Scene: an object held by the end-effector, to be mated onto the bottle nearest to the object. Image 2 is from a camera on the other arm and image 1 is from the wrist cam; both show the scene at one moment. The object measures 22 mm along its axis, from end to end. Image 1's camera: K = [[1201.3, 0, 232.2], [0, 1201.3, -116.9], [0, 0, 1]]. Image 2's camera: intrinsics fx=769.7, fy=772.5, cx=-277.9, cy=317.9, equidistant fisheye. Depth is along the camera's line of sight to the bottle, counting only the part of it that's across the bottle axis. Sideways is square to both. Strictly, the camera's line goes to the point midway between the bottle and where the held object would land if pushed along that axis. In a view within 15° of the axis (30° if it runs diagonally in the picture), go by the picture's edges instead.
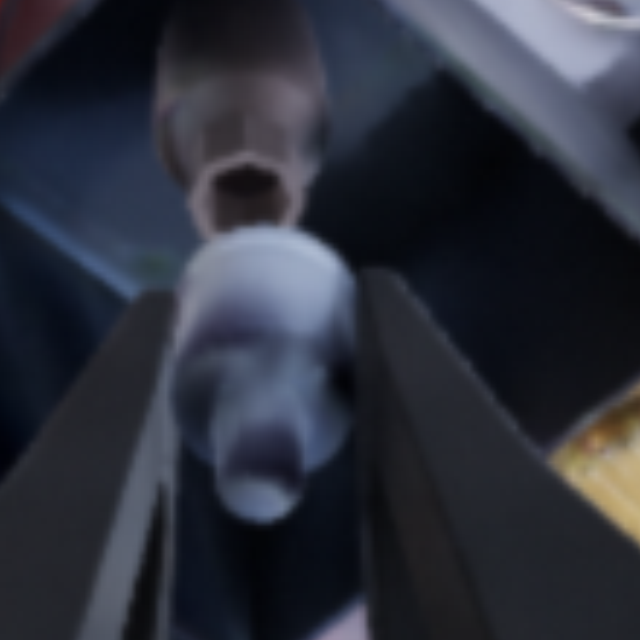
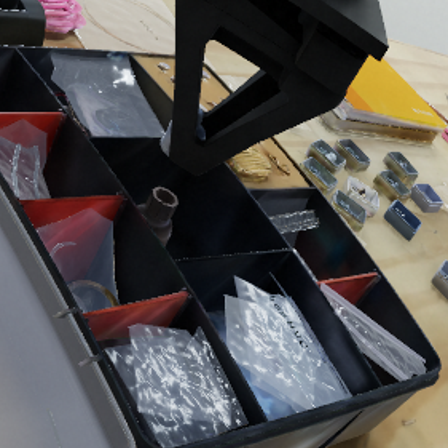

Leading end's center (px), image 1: [268, 304]
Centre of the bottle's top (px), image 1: [245, 202]
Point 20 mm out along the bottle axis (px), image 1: [250, 325]
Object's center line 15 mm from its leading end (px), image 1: [263, 426]
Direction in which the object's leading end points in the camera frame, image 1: [0.05, -0.31, 0.95]
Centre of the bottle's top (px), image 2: [165, 196]
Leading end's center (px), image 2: [178, 150]
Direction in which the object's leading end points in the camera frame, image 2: [0.02, 0.60, 0.80]
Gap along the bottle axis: 22 mm
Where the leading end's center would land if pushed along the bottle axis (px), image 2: [158, 190]
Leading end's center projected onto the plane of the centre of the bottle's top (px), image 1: [261, 171]
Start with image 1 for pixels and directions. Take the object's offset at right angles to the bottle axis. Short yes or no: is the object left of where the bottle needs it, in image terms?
No
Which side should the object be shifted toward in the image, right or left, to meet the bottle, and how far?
Left, 2 mm
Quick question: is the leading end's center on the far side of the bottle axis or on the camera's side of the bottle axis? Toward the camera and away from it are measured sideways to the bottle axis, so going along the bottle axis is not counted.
Camera's side
